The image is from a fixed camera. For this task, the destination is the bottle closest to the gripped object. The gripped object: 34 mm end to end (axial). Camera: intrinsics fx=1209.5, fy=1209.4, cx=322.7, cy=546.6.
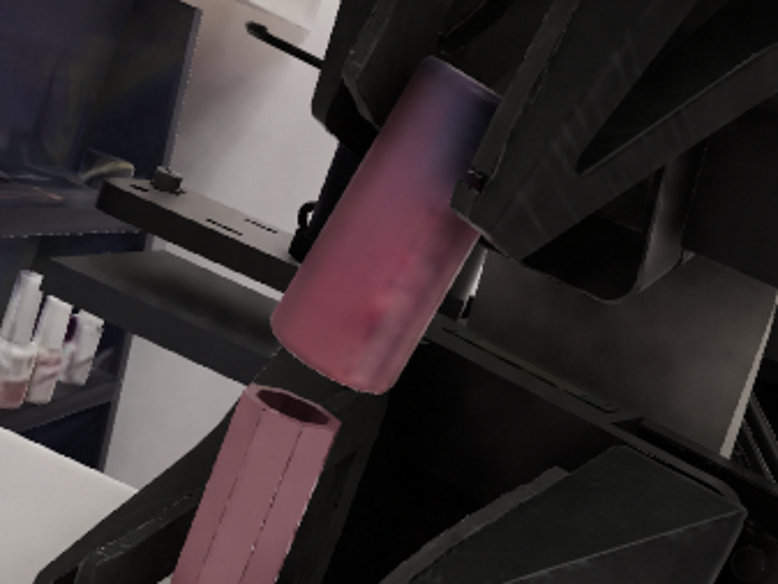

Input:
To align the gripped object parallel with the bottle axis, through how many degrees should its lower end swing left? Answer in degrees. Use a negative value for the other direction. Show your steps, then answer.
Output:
Lower end at (328, 358)
30 mm back along its center line: (467, 119)
If it were straight, that would be at (429, 100)
The difference has a component of 41.7 px right
At about 9.41 px/mm, that's 41.7 / 9.41 = 4.4 mm
Its top leans asin(4.4 / 30) = 8° that way, so its lower end points left
Answer: -8

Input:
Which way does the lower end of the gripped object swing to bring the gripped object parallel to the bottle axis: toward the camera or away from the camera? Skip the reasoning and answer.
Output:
Toward

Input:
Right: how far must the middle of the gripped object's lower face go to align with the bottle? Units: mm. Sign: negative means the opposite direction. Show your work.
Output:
Lower end at (328, 358), bottle at (293, 406)
Gap along the axis ≈ 6.3 mm
Pushed straight on, it lands at (308, 408)
Its miss has a component of 15.5 px right
Scale that way ≈ 8.6 px/mm
Offset = 15.5 / 8.6 = 1.8 mm
Answer: -1.8
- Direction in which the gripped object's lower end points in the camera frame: [-0.49, 0.78, 0.38]
